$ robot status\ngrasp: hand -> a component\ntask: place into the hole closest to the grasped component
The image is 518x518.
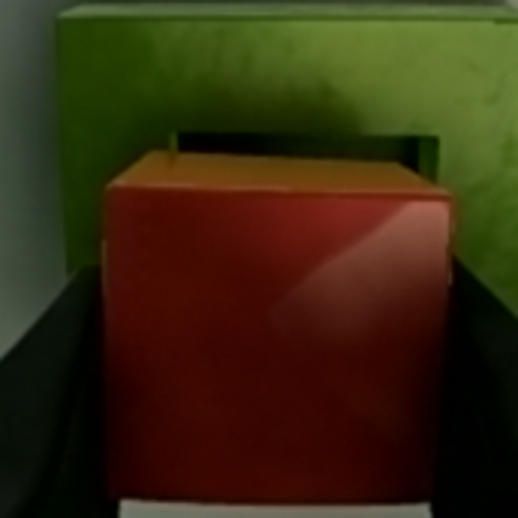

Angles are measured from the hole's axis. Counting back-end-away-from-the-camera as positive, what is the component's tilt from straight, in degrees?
-9 degrees
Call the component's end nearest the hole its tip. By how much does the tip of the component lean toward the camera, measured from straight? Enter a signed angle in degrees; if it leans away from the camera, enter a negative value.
-9°
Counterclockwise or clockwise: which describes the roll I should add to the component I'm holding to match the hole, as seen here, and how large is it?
Counterclockwise, 2°.
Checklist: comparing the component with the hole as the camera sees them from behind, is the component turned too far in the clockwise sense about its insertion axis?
Yes
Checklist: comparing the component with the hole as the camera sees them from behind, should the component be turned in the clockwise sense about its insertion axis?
No
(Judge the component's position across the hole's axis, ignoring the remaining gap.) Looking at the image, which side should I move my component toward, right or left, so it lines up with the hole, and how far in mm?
Right, 6 mm
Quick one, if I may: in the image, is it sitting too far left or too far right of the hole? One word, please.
left
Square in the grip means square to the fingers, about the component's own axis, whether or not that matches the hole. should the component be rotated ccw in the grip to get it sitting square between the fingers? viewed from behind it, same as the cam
yes
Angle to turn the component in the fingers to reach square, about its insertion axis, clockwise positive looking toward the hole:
-3°
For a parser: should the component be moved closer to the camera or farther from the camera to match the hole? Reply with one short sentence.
It should be moved farther from the camera.
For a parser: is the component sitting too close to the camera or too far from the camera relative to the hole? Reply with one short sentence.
It is too close to the camera.
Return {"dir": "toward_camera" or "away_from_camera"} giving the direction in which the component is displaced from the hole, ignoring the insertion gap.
{"dir": "toward_camera"}
